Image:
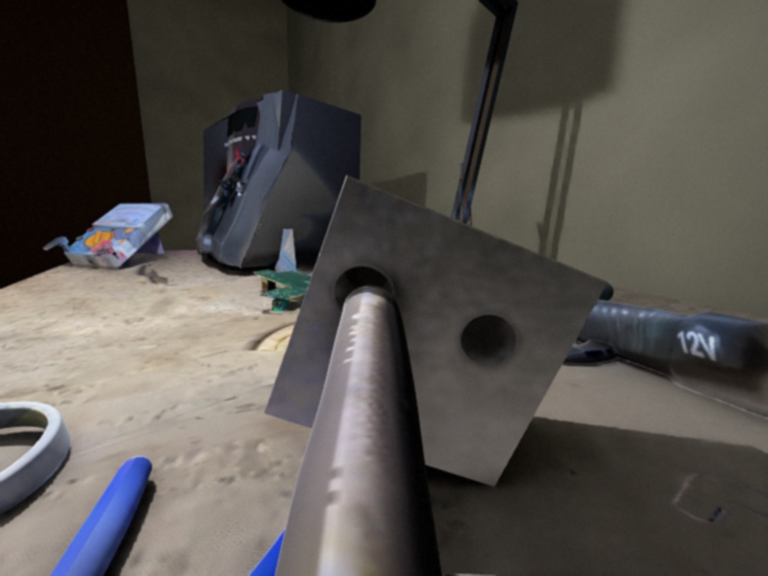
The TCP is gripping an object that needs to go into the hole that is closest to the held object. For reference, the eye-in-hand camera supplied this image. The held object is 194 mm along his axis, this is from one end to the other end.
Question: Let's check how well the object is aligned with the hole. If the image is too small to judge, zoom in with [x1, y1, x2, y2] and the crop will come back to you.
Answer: [270, 230, 550, 510]
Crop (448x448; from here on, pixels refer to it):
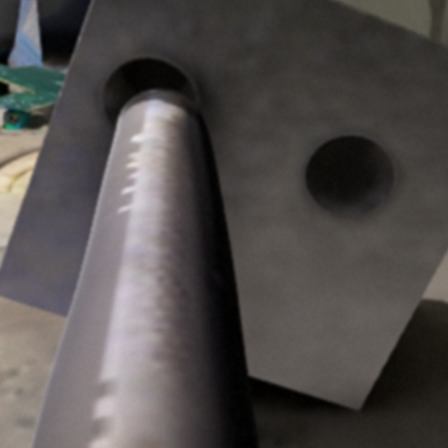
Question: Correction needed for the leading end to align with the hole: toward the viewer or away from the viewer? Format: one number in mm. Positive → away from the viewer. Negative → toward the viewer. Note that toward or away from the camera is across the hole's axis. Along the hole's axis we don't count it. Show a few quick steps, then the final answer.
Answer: Leading end at [162, 129], hole at [149, 102]
Gap along the axis ≈ 1.0 mm
Pushed straight in, it lands at [162, 127]
Its miss has a component of 23.5 px away from the viewer
Scale that way ≈ 4.64 px/mm
Offset = 23.5 / 4.64 = 5.1 mm
=> -5.1
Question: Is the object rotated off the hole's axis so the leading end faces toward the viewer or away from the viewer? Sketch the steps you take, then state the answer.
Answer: Leading end at [162, 129]
50 mm back along its center line: [160, 285]
If it were straight, that would be at [156, 261]
The difference has a component of 24.3 px away from the viewer
At about 7.82 px/mm, that's 24.3 / 7.82 = 3.1 mm
Its rear end leans asin(3.1 / 50) = 4° that way, so its leading end points toward the viewer
=> toward
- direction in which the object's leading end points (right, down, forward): [-0.03, -0.29, 0.96]
